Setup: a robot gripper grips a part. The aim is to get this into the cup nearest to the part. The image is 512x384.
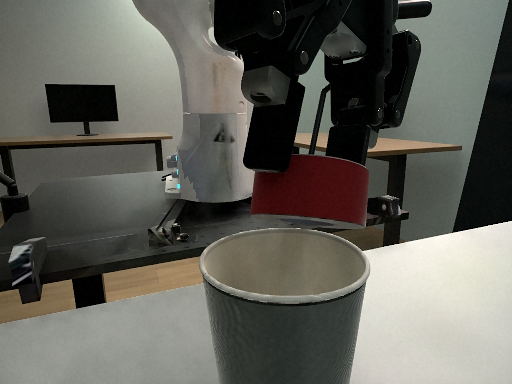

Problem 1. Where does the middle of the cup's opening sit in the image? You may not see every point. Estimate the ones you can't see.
(283,256)
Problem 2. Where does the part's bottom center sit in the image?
(306,222)
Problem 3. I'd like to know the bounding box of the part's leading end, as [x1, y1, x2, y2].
[249, 214, 365, 229]
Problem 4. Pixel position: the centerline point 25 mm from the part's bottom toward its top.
(311,169)
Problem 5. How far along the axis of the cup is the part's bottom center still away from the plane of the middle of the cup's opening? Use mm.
24.2 mm
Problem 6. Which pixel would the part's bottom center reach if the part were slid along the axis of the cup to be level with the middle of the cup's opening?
(305,270)
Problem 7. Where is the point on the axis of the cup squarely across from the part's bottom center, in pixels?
(283,212)
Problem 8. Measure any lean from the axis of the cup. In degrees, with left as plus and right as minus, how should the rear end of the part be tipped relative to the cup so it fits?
+4.7°
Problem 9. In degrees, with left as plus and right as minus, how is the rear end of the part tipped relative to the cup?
-4.7°
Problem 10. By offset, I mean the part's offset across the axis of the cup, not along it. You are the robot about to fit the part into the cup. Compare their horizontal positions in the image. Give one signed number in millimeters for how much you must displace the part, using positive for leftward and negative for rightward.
+11.3 mm
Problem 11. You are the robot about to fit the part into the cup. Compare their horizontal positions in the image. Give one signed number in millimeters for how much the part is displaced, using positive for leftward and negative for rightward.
-11.3 mm
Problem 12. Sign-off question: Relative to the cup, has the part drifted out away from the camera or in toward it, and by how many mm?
In toward the camera, 15.7 mm
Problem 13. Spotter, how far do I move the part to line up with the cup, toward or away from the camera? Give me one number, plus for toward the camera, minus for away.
-15.7 mm
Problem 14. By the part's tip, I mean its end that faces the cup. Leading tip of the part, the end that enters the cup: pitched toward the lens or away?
Toward the lens
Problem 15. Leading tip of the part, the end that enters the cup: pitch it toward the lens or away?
Away
